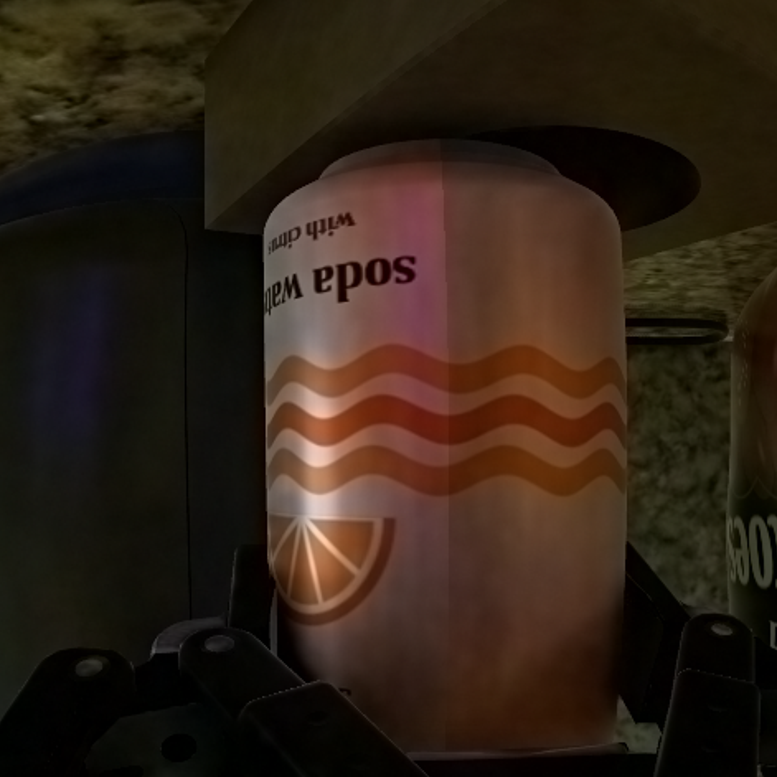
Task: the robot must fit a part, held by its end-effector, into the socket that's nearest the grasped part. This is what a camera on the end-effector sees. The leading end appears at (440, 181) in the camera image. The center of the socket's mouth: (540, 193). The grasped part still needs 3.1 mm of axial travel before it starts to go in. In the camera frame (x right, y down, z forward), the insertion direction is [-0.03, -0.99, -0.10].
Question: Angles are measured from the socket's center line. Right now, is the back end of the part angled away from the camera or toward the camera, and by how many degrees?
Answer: Away from the camera, 3 degrees
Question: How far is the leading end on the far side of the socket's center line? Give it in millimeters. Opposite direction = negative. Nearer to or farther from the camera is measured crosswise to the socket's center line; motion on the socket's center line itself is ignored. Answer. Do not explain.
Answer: -16.8
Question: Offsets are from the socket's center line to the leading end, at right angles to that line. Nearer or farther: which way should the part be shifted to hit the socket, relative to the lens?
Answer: Farther
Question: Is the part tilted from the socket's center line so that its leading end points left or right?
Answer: Right
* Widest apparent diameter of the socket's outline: 322 px
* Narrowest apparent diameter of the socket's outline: 116 px
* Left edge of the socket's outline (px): (380, 202)
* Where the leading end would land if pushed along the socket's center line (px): (439, 167)
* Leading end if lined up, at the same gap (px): (541, 207)
